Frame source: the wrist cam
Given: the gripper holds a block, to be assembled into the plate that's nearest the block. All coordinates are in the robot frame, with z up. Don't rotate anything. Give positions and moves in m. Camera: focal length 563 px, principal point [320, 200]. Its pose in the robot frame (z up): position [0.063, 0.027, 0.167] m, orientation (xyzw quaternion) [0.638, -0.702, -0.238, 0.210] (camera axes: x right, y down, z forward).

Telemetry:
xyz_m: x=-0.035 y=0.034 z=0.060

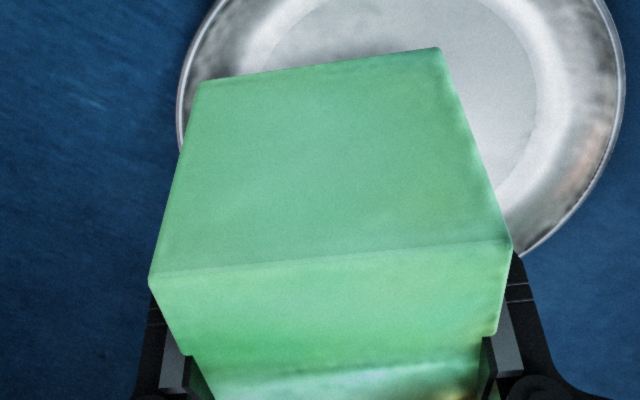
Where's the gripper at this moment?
x=-0.035 y=0.034 z=0.060
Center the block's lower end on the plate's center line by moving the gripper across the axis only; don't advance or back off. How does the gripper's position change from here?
x=-0.001 y=-0.021 z=0.000
